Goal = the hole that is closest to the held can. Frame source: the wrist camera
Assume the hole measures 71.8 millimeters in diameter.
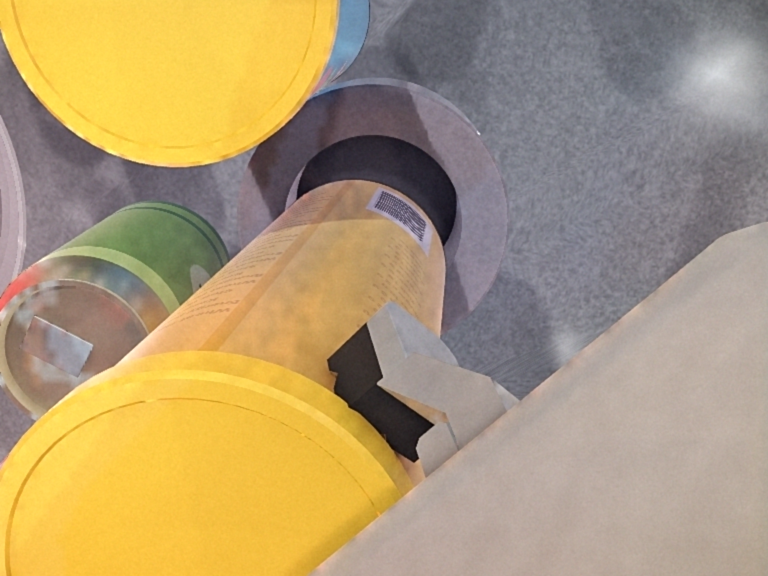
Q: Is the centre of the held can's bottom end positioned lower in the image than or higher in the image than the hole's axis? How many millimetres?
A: 11 mm lower

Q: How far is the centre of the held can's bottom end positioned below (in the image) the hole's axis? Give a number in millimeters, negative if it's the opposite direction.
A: 11

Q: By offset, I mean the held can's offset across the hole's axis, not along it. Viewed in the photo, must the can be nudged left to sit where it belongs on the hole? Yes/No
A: No

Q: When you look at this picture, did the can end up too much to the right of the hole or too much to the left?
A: left

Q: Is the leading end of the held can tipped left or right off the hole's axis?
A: right

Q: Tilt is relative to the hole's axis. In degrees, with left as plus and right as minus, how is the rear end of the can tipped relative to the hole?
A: +4°

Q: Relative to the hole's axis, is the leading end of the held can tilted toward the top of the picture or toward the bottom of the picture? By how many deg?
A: 1° down

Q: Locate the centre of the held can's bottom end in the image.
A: (356, 267)

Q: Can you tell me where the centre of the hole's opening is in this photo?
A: (372, 224)

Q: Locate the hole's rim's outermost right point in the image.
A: (462, 225)

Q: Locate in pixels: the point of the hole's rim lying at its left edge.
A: (284, 223)

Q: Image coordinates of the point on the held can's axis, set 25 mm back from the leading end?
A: (348, 284)

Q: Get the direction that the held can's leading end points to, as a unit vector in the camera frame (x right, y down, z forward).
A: [0.09, -0.27, 0.96]

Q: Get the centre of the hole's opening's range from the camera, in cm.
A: 34.5 cm

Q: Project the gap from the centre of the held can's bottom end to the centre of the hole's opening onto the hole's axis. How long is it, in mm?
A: Unclear when looking along the axis: about 16 to 51 mm. A side view would help.

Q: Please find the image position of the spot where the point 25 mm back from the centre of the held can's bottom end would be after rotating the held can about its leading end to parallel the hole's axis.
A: (352, 286)

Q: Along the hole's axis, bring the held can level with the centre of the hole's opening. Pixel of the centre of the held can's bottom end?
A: (360, 251)
